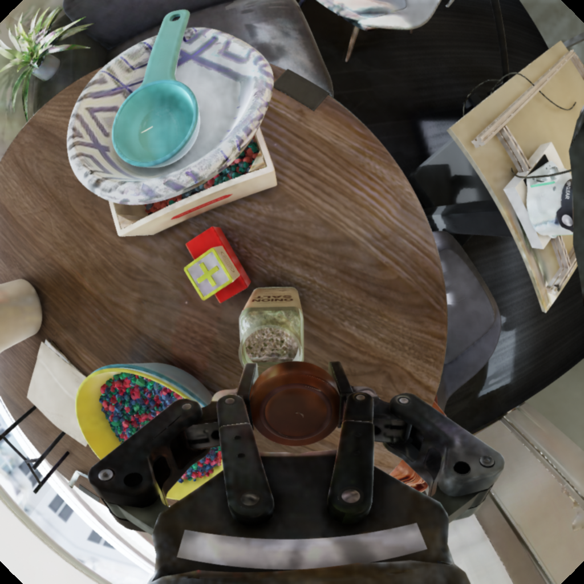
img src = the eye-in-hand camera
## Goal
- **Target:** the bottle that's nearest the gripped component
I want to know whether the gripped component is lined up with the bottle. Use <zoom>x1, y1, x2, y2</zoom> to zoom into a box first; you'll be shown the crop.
<zoom>190, 290, 370, 470</zoom>
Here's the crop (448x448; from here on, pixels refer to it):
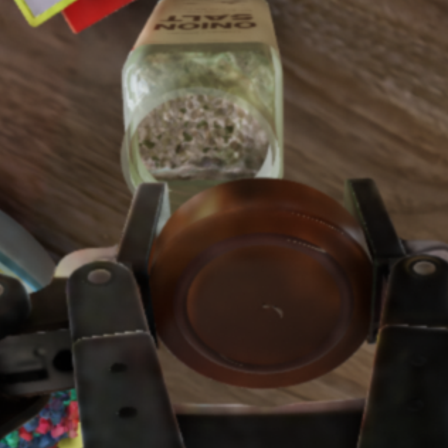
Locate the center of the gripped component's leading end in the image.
[262, 273]
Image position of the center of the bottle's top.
[199, 162]
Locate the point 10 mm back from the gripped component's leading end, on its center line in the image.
[263, 302]
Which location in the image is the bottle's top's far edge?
[199, 231]
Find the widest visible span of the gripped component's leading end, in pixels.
219
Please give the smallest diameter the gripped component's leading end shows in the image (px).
177
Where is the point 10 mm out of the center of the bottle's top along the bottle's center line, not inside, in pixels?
[197, 180]
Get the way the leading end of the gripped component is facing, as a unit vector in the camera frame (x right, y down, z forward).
[-0.02, -0.20, 0.98]
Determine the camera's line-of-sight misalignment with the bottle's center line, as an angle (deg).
25
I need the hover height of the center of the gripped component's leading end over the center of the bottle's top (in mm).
31.7
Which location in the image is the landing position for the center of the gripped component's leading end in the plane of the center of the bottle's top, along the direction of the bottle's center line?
[257, 201]
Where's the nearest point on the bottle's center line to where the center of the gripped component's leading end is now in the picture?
[192, 229]
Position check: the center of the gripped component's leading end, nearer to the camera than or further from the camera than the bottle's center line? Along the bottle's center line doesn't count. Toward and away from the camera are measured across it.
Further
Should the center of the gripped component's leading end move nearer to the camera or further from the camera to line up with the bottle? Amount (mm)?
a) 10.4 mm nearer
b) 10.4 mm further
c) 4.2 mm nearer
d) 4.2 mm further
a
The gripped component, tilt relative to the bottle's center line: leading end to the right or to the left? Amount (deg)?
1° right
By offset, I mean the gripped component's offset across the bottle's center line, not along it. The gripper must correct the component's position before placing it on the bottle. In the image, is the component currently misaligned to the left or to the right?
To the right
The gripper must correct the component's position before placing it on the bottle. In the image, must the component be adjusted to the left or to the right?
To the left
